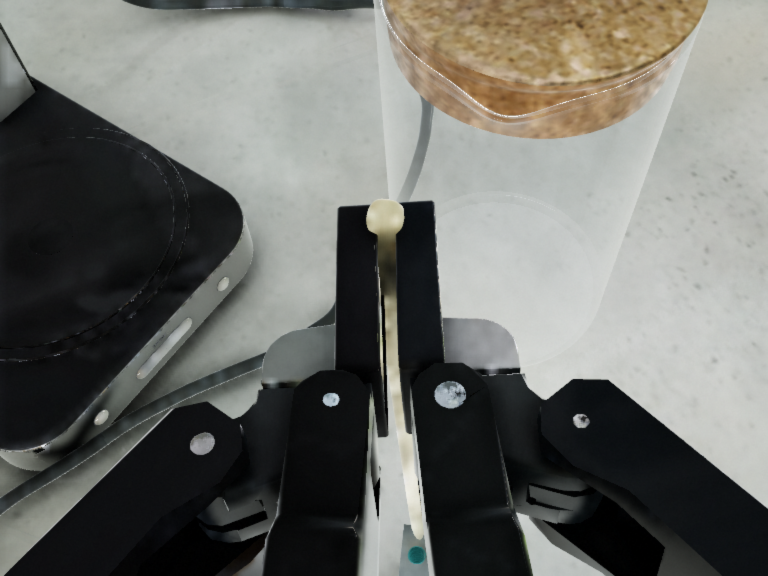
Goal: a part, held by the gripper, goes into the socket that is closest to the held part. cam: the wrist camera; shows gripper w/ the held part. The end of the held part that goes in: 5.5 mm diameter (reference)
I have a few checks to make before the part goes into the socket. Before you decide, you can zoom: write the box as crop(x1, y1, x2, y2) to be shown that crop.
crop(370, 476, 470, 576)
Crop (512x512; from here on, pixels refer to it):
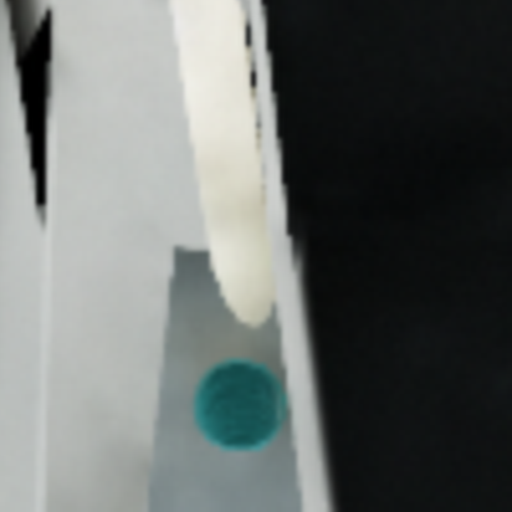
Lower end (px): (252, 311)
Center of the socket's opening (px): (239, 405)
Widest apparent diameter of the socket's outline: 85 px
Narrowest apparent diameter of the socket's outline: 82 px
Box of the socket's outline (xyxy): [198, 363, 280, 447]
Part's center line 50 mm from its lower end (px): (232, 123)
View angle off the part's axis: 14°
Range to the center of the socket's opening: 35.5 cm
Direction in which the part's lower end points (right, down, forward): [0.06, 0.50, 0.86]
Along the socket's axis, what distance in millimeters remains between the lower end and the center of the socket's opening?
Unclear from nearly end-on: about 0 to 35 mm. A side view would help.
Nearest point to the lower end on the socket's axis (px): (239, 396)
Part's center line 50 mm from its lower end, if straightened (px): (245, 118)
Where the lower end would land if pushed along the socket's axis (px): (253, 321)
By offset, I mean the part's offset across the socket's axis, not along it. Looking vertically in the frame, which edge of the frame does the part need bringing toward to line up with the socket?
The bottom edge
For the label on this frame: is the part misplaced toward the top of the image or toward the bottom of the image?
Top
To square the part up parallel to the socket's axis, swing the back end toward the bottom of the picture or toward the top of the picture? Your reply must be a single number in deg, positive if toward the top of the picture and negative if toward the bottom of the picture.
0
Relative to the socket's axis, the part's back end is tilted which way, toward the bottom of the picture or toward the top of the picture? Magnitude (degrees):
0°
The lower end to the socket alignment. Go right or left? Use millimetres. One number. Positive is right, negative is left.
-1.2
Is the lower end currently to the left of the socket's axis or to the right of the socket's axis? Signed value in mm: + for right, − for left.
+1.2
